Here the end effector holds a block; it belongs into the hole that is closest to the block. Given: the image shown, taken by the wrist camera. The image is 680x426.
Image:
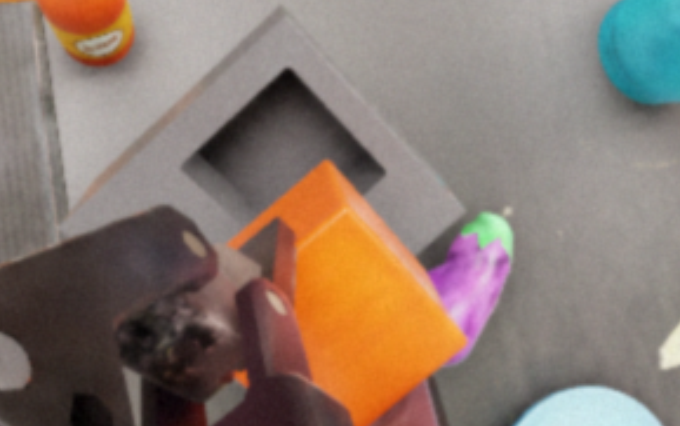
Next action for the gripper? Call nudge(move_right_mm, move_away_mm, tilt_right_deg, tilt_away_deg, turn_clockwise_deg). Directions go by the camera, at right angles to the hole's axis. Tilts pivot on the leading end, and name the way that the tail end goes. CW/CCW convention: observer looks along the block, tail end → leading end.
nudge(-6.0, -22.3, -1, 3, -2)
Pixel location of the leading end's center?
(318, 265)
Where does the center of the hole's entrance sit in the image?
(286, 169)
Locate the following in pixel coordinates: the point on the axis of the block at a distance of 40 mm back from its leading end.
(333, 331)
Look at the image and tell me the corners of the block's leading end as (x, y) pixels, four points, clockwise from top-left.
(204, 260), (326, 156), (427, 270), (311, 367)
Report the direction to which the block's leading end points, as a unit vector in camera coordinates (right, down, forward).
[-0.12, -0.22, 0.97]
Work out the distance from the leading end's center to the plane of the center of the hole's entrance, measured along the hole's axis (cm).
2.56 cm
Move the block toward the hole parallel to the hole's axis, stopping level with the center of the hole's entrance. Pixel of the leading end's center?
(313, 231)
